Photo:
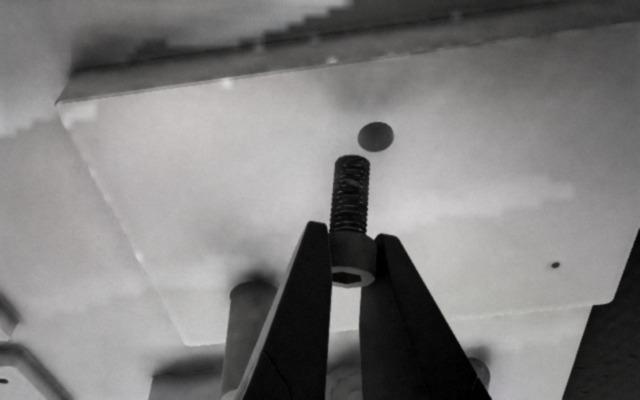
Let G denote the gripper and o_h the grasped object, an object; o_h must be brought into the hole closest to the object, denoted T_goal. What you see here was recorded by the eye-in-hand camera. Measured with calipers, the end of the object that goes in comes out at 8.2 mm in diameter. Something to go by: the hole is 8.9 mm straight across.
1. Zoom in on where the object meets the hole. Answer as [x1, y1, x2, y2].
[220, 80, 470, 330]
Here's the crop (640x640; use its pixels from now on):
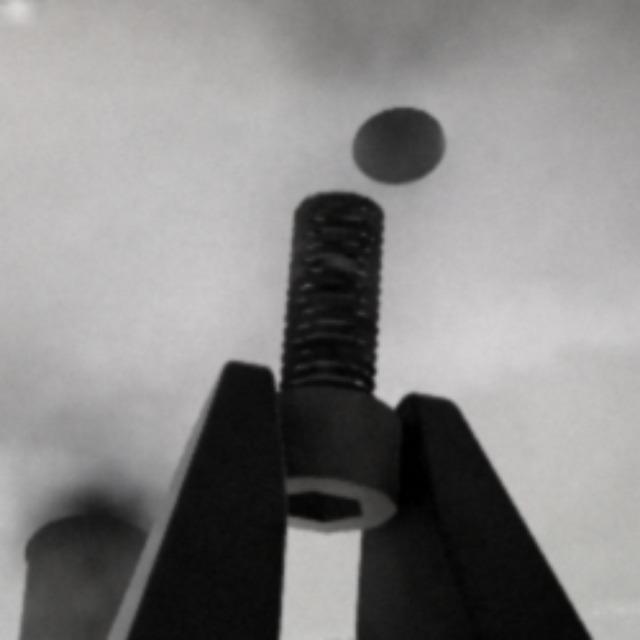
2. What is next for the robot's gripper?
Tilt the object's back end 9° to the right and 18° nearer to the camera, pivoting on its leading end. Shift the object 6.5 mm to the right and 2.6 mm further from the camera. Then guide it straight in.
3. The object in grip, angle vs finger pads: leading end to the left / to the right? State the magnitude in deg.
right, 2°
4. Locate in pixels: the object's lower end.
[339, 212]
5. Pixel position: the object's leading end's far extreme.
[345, 235]
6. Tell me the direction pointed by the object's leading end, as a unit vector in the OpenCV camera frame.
[0.09, -0.88, 0.47]
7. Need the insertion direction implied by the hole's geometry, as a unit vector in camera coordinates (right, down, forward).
[-0.03, -0.68, 0.74]
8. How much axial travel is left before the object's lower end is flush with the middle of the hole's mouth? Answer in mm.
11.8 mm
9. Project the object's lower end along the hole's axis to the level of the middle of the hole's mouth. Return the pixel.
[330, 135]
